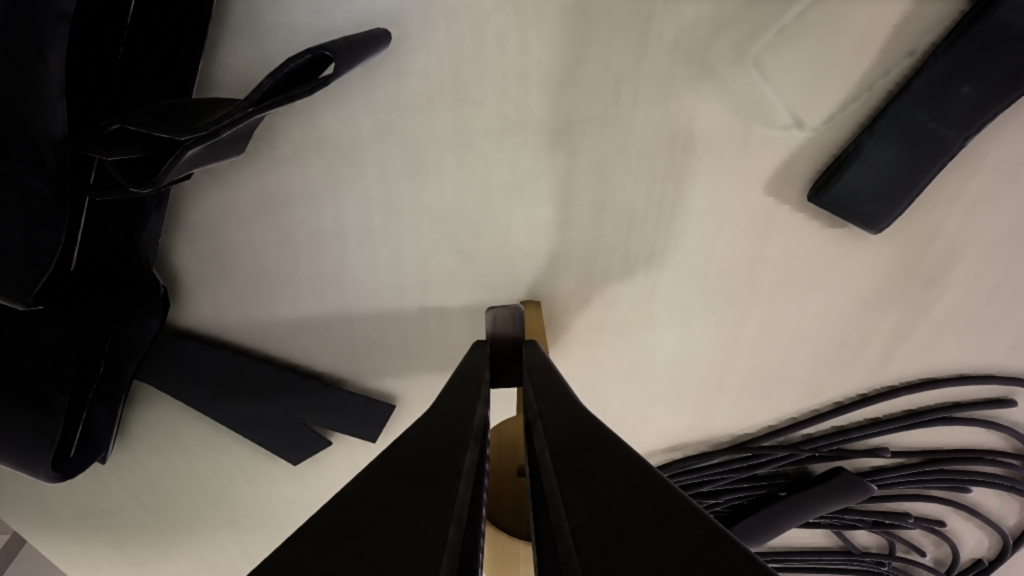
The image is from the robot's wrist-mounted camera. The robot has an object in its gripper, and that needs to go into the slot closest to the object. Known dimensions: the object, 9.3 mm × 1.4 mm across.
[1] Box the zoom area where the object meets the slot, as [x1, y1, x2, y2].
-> [370, 230, 640, 500]
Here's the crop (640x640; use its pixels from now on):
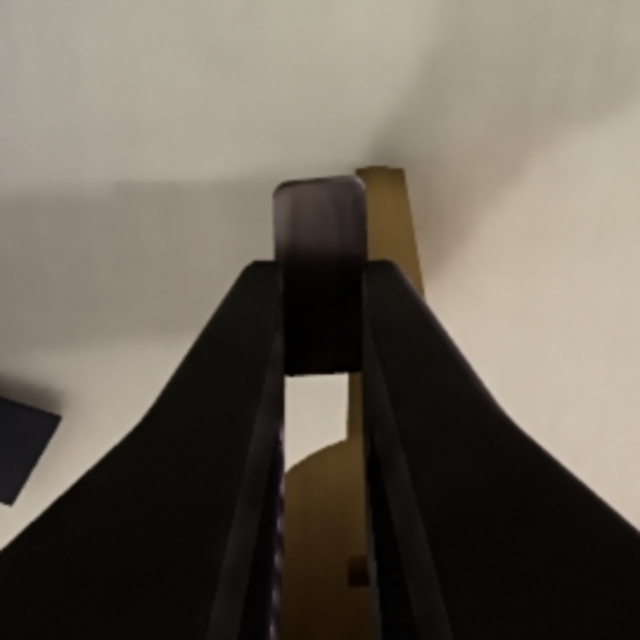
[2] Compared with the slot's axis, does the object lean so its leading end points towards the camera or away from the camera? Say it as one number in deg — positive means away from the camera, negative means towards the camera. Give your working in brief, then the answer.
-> If it were straight, the object would be seen about 42° from end-on
It's seen about 58° from end-on
Its back end leans 58 - 42 = 16° away from the camera, so its leading end points towards the camera
Answer: -16
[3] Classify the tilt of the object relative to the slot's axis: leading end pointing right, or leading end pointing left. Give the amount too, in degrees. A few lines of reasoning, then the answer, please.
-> Leading end at (322, 371)
20 mm back along its center line: (316, 181)
If it were straight, that would be at (317, 215)
The difference has a component of 2.7 px left
At about 11.22 px/mm, that's 2.7 / 11.22 = 0.2 mm
Its back end leans asin(0.2 / 20) = 1° that way, so its leading end points right
Answer: Right, 1 degree
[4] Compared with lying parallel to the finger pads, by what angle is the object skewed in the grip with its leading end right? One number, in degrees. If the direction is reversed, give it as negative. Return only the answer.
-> 1
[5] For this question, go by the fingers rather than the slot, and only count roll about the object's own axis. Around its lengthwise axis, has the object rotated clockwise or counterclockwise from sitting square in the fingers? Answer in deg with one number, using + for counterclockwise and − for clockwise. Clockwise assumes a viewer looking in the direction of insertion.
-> 2
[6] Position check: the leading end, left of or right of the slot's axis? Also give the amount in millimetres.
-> Left, 7.9 mm
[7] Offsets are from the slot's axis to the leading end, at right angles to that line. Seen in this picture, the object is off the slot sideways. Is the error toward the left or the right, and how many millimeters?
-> Toward the left, 7.9 mm
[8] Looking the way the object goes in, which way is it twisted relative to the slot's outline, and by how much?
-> Counterclockwise, 2°
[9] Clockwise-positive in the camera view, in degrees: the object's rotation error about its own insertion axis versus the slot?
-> -2°
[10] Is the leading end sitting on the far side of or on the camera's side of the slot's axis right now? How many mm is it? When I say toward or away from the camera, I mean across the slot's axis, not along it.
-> Far side, 13.2 mm
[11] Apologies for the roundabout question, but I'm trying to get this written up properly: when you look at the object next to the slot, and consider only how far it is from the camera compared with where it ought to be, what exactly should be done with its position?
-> Move it closer to the camera
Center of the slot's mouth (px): (406, 569)
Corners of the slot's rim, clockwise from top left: (347, 555), (464, 552), (467, 583), (347, 586)
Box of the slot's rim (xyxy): [347, 552, 467, 586]
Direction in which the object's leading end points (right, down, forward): [0.03, 0.93, 0.36]
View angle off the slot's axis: 33 degrees
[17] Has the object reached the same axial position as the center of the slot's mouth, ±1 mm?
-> No
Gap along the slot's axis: 13.0 mm
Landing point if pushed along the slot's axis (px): (326, 456)
